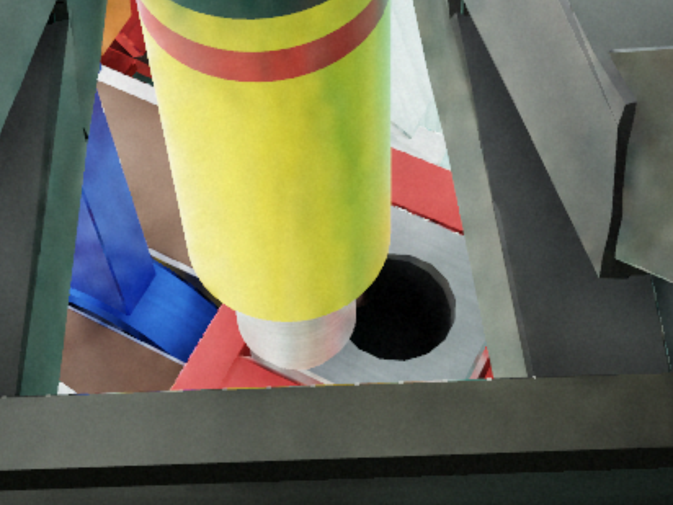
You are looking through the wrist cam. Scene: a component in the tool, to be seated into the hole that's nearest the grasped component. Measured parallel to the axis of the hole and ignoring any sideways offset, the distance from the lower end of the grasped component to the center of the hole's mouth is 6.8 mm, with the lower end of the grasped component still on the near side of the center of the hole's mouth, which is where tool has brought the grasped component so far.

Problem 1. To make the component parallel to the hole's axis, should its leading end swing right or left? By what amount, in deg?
1° right
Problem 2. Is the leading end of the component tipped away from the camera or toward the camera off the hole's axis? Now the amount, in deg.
3° toward
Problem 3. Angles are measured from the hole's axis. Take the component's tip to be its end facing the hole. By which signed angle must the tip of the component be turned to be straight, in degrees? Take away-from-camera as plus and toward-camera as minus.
+3°
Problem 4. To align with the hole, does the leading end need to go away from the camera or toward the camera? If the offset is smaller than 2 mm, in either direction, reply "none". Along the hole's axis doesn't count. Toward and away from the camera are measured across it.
away
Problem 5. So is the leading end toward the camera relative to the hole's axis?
yes
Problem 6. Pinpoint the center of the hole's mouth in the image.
[395, 305]
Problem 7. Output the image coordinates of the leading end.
[297, 325]
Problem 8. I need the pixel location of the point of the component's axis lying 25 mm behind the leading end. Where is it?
[286, 212]
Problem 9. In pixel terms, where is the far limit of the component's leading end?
[294, 279]
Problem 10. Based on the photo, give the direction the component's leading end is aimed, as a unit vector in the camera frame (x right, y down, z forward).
[0.09, 0.60, 0.79]
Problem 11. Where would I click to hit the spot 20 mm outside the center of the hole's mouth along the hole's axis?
[393, 227]
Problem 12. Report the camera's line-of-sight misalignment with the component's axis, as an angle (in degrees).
28
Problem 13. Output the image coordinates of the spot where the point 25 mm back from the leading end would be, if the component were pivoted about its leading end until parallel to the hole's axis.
[281, 222]
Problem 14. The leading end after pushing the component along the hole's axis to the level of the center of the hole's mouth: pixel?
[301, 349]
